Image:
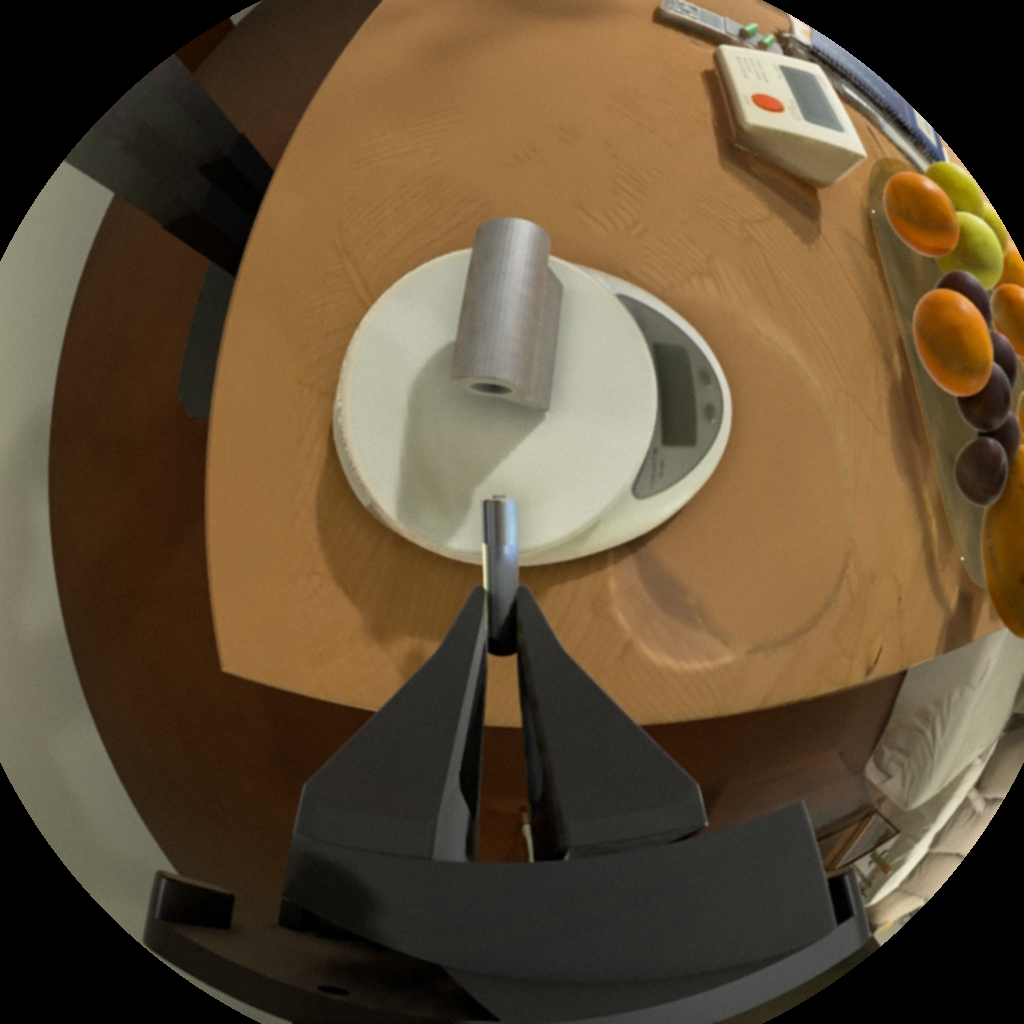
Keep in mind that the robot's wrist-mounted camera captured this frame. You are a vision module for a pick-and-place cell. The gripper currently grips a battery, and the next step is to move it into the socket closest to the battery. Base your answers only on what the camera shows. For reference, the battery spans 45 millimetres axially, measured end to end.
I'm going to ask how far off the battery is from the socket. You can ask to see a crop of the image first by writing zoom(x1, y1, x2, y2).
zoom(350, 340, 680, 670)
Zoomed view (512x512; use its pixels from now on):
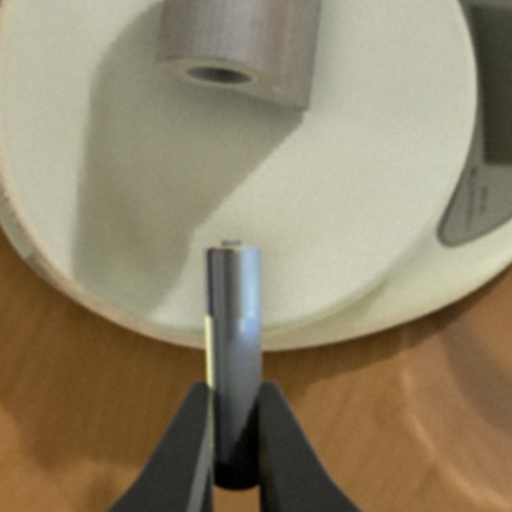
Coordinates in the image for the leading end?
(231, 240)
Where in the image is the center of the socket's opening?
(217, 75)
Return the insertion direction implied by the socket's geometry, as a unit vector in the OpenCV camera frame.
[0.13, -0.99, -0.10]
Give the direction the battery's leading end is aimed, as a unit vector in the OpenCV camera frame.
[-0.01, -0.99, -0.10]
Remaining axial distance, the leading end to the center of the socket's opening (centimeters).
2.7 cm
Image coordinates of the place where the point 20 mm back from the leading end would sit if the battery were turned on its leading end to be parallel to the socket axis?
(217, 353)
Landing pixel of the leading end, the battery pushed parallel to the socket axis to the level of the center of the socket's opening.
(250, 86)
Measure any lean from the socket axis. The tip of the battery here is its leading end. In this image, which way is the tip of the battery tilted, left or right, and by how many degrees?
Left, 8 degrees
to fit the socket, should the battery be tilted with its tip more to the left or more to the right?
right
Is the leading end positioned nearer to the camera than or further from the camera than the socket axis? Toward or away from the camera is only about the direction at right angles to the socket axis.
further
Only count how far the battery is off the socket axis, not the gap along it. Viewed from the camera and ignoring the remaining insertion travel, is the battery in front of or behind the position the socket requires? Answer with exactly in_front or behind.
behind
